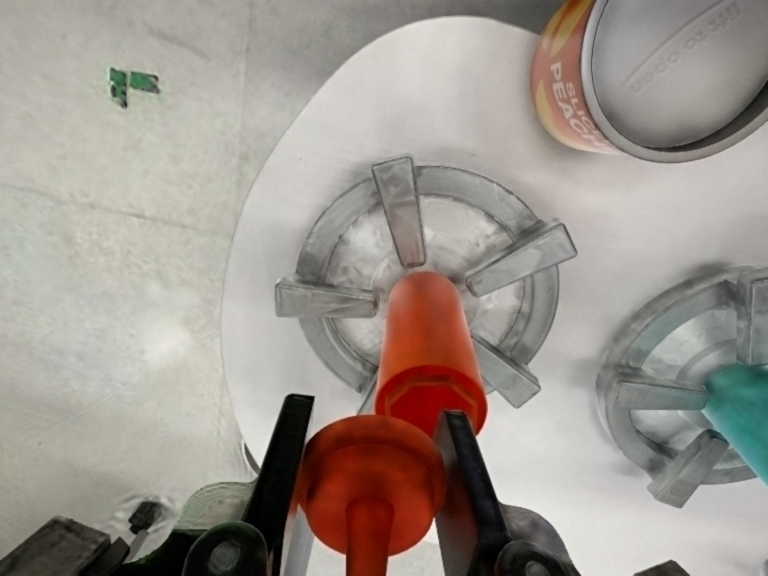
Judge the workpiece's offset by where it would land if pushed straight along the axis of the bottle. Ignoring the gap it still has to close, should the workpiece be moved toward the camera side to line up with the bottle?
No
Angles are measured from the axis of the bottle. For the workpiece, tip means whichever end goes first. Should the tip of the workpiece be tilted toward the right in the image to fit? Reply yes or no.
yes
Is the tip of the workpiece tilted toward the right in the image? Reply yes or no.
no
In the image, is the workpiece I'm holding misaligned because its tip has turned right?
No
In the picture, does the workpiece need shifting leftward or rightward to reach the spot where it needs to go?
It needs shifting rightward.
